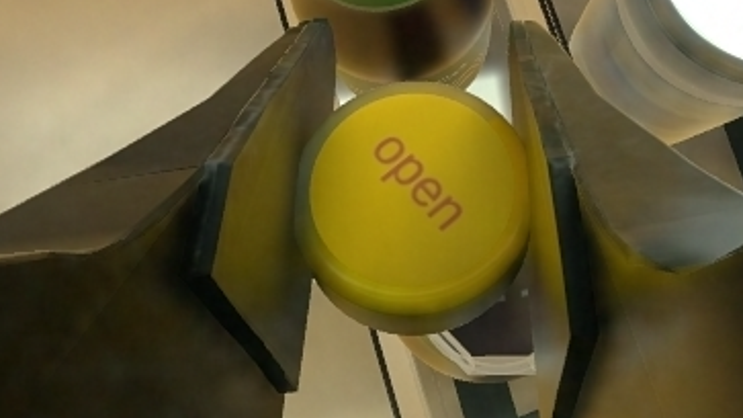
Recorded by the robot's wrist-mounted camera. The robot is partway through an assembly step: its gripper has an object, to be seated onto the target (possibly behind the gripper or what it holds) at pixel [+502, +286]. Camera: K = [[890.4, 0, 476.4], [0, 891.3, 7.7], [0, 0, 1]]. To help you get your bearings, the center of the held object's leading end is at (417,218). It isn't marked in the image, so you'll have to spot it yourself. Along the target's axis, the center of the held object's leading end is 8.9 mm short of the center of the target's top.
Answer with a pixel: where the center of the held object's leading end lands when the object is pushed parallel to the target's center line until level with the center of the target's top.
(420,219)

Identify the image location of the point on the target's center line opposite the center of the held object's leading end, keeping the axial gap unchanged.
(504,290)

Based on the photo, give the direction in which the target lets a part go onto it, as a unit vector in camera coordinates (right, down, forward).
[-0.01, 0.24, 0.97]

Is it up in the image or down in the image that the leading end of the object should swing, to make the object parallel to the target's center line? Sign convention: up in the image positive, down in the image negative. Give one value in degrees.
+19

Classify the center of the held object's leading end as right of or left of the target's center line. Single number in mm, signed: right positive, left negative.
-13

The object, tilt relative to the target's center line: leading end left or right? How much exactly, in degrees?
0°

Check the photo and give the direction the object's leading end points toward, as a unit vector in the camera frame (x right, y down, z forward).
[-0.01, 0.55, 0.84]

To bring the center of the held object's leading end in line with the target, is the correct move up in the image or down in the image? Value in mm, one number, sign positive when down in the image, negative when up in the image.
+10

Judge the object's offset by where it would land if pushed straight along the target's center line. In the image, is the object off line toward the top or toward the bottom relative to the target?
Toward the top

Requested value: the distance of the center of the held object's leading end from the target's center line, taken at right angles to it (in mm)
16 mm
